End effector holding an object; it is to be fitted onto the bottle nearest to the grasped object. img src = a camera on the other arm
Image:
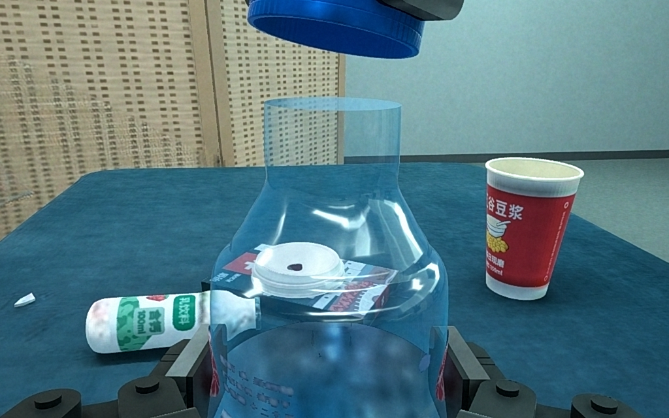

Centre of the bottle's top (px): [332, 102]
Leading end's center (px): [333, 39]
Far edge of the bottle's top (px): [332, 95]
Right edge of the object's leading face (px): [417, 55]
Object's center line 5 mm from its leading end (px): [337, 17]
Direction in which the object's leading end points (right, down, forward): [-0.18, 0.97, 0.17]
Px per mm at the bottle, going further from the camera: 0.4
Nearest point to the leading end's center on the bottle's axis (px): [333, 39]
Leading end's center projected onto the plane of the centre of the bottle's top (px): [332, 102]
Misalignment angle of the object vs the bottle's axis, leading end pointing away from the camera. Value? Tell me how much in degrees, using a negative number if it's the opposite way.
-8
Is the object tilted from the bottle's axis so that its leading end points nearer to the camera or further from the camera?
Nearer
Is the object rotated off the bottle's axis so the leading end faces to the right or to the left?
Left
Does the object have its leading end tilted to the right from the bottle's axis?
No
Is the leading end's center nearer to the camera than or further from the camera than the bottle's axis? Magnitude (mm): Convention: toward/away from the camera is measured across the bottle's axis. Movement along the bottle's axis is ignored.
Unclear from this view: probably between 7.0 mm nearer and 4.0 mm further. I'd look again from closer, or from another side.
